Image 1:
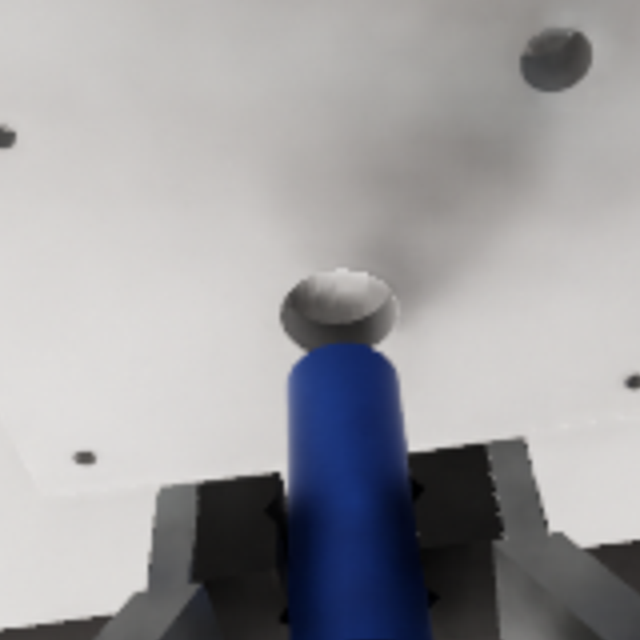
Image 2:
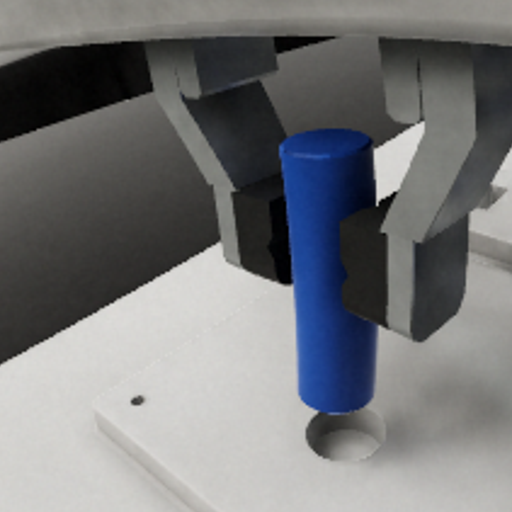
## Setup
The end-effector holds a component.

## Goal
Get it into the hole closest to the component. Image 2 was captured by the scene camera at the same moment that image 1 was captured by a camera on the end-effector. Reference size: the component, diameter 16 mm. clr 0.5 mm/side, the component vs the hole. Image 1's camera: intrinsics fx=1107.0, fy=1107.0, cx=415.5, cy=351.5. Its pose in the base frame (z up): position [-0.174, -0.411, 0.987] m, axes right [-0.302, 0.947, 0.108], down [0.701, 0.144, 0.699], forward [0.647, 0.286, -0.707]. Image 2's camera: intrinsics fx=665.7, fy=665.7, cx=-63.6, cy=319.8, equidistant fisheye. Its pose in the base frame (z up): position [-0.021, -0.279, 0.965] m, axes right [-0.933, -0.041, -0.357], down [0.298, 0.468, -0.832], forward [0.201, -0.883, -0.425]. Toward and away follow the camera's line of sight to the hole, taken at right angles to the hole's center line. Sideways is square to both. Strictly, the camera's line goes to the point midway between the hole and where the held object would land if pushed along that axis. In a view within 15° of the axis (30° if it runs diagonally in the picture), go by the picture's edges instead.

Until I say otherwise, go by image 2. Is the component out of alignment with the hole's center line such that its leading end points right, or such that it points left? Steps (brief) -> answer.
Leading end at [336, 390]
30 mm back along its center line: [334, 247]
If it were straight, that would be at [327, 252]
The difference has a component of 7.5 px right
At about 5.53 px/mm, that's 7.5 / 5.53 = 1.4 mm
Its rear end leans asin(1.4 / 30) = 3° that way, so its leading end points left
So: Left
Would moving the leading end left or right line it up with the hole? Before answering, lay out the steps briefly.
Leading end at [336, 390], hole at [345, 431]
Gap along the axis ≈ 12.0 mm
Pushed straight in, it lands at [337, 435]
Its miss has a component of 8.4 px left
Scale that way ≈ 4.63 px/mm
Offset = 8.4 / 4.63 = 1.8 mm
So: Right
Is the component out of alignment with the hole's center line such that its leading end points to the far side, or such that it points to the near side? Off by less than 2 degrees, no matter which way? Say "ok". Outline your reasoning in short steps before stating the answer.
If it were straight, the component would be seen about 51° from end-on
It's seen about 54° from end-on
Its rear end leans 54 - 51 = 3° to the far side, so its leading end points to the near side
So: Near side
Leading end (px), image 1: [342, 383]
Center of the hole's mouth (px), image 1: [339, 315]
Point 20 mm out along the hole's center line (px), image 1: [348, 415]
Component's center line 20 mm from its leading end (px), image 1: [350, 488]
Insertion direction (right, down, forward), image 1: [-0.11, -0.70, 0.71]
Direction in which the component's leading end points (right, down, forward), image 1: [-0.10, -0.65, 0.75]
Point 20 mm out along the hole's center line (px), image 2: [344, 352]
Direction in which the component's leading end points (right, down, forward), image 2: [0.30, 0.86, 0.41]
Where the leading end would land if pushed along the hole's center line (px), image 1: [337, 326]
